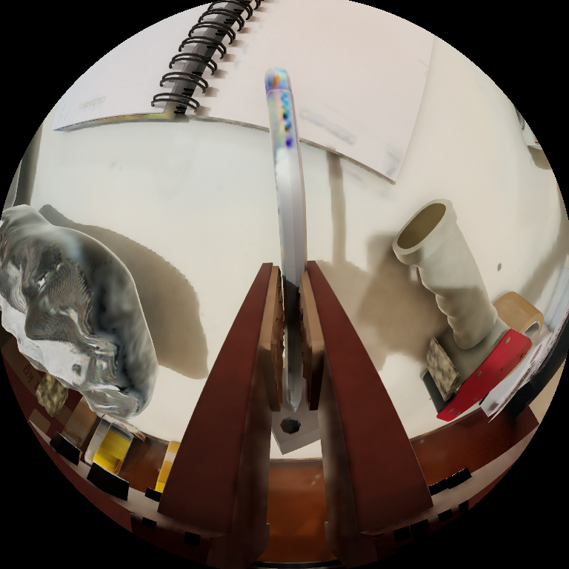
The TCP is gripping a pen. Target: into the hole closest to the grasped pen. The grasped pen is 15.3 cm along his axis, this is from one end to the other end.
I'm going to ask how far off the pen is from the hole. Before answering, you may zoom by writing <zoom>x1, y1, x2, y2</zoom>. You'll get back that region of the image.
<zoom>240, 360, 340, 460</zoom>
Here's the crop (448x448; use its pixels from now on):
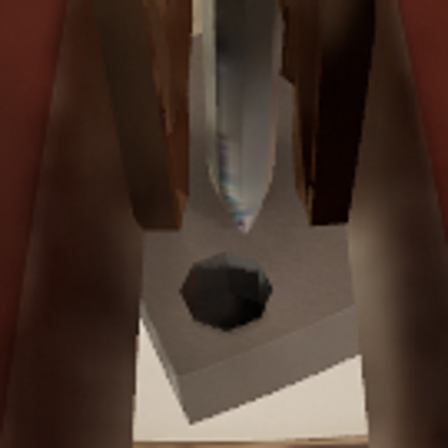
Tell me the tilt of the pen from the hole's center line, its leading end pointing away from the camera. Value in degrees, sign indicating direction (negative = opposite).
0
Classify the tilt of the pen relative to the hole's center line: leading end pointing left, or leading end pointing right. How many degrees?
0 deg
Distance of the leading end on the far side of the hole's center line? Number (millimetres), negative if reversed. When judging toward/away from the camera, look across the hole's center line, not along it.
8.6
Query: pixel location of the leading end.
(244, 230)
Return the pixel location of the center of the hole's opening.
(226, 290)
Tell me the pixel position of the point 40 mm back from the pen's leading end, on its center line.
(237, 47)
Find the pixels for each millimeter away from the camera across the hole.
6.7
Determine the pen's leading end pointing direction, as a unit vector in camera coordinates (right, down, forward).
[0.05, 0.90, 0.44]
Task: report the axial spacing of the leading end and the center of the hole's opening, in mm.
1.0 mm
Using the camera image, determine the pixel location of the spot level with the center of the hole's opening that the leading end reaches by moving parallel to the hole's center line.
(244, 233)
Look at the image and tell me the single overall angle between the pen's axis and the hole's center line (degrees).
0 deg
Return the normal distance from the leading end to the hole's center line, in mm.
9.1 mm
